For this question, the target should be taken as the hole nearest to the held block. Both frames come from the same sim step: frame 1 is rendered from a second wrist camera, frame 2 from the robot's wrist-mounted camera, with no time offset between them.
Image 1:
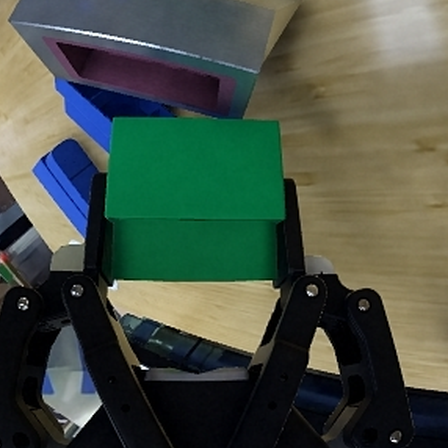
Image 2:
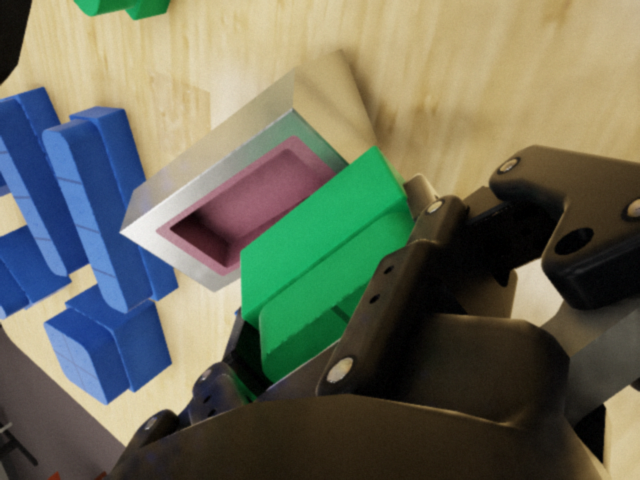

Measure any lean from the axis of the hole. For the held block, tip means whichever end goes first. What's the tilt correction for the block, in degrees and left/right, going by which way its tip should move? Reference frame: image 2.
6° right

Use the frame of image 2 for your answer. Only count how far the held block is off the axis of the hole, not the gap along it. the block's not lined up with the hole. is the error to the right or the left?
to the right

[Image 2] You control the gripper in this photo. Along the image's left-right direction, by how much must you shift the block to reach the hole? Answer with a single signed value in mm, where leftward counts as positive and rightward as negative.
+29.3 mm

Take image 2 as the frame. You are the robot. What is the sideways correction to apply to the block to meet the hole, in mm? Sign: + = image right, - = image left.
-29.3 mm

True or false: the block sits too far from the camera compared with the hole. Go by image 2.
False

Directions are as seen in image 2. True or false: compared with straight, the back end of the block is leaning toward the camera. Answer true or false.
true
